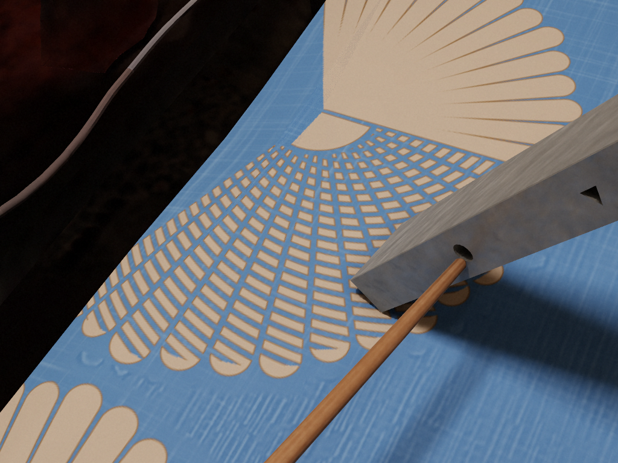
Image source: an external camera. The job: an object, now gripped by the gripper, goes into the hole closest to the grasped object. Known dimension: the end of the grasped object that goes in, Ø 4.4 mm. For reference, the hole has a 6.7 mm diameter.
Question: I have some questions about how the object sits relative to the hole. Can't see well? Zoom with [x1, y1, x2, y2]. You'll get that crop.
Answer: [400, 230, 500, 330]
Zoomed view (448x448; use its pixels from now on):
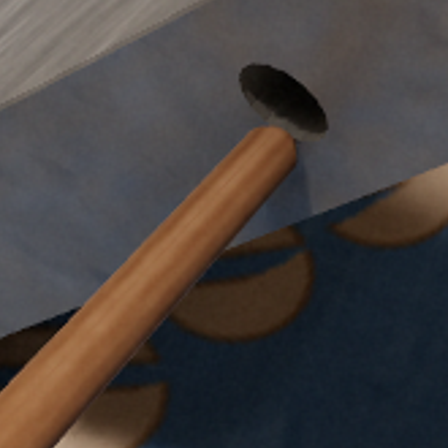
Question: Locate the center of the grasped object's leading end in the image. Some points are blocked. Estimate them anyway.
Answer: (281, 139)
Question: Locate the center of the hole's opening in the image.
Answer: (283, 102)
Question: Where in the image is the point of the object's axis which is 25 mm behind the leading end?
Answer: (53, 390)
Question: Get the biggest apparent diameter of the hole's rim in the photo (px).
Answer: 105 px
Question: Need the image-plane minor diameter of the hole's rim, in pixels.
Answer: 51 px
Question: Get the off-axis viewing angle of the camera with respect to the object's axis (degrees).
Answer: 56.7 degrees
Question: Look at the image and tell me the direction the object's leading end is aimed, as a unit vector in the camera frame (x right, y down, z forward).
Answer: [0.65, -0.61, 0.46]
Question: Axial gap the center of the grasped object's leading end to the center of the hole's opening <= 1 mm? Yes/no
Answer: yes
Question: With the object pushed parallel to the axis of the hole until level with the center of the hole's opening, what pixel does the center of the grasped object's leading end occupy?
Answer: (284, 136)
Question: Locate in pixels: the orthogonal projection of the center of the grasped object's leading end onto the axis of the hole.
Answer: (281, 105)
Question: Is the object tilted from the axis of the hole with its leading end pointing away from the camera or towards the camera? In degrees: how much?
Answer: away, 4.3 degrees
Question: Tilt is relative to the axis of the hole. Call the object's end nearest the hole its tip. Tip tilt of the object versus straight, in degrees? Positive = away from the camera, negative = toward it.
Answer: +4.3°
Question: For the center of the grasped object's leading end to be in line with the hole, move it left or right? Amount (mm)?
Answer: left, 1.4 mm
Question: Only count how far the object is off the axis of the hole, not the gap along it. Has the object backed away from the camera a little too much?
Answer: Yes
